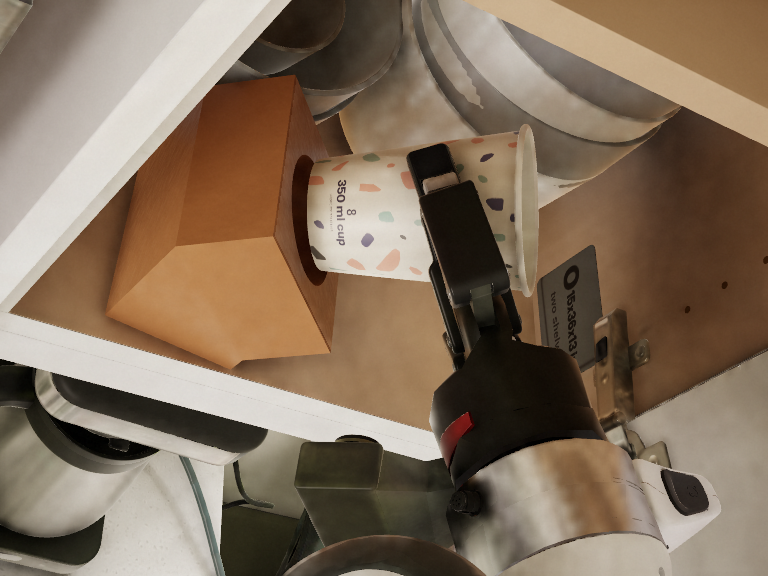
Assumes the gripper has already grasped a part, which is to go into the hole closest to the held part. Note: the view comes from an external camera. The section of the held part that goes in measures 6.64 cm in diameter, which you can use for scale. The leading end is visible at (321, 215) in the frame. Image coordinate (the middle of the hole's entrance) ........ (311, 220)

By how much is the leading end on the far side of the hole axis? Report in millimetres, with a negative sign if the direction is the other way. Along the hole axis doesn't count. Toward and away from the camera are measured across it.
2.6
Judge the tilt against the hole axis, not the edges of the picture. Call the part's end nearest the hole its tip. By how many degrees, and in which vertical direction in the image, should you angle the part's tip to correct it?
5° down
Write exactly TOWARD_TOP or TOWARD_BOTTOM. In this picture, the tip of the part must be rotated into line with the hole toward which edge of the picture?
TOWARD_BOTTOM
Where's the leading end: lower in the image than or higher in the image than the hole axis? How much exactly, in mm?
Higher, 2.3 mm
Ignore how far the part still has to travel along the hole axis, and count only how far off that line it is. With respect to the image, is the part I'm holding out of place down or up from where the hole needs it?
up
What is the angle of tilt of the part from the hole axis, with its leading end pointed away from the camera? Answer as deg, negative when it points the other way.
-1
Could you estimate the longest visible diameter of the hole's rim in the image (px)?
132 px
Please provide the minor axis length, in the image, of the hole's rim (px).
36 px
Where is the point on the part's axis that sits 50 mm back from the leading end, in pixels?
(413, 213)
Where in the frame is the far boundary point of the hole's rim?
(329, 218)
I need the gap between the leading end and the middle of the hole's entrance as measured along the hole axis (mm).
4.6 mm
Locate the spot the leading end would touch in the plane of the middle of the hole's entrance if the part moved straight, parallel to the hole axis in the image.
(312, 216)
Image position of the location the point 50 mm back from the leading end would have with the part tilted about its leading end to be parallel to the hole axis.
(412, 205)
